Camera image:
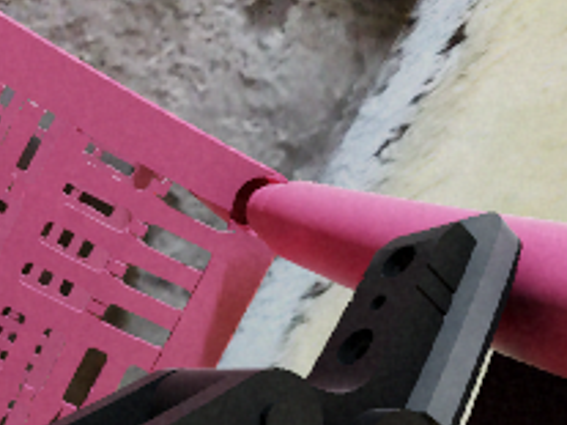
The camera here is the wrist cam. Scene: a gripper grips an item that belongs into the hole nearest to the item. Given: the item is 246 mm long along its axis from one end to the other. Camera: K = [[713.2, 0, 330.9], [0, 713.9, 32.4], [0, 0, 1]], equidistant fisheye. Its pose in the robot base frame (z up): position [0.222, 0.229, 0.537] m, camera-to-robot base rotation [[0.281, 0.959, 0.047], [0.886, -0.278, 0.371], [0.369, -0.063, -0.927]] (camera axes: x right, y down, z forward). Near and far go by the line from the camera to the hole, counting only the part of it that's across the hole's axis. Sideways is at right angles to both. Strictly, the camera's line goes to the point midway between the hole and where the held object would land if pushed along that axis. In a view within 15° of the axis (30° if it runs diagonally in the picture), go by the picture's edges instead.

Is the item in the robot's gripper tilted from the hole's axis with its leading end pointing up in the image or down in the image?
down
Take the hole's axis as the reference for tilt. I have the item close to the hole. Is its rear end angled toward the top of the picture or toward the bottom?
Top
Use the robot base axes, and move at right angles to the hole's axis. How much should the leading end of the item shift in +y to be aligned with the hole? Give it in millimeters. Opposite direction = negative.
-0.5
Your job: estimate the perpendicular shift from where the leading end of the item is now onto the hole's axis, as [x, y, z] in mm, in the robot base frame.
[-0.3, -0.5, 0.0]
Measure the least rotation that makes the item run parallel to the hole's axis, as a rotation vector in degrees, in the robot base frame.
[4, 2, 0]
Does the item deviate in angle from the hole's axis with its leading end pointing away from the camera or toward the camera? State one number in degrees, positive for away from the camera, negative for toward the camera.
-1
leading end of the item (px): (271, 211)
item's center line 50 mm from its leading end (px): (334, 232)
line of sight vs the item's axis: 21°
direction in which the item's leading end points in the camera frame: [-0.42, 0.12, 0.90]
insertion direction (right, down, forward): [-0.37, 0.06, 0.93]
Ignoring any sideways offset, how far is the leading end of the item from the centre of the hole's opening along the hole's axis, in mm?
Hard to tell at this size: about 3 to 29 mm. A closer look would help.
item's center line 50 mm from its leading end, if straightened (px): (325, 243)
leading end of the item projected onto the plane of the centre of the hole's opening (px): (263, 207)
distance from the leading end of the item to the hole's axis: 0.6 mm
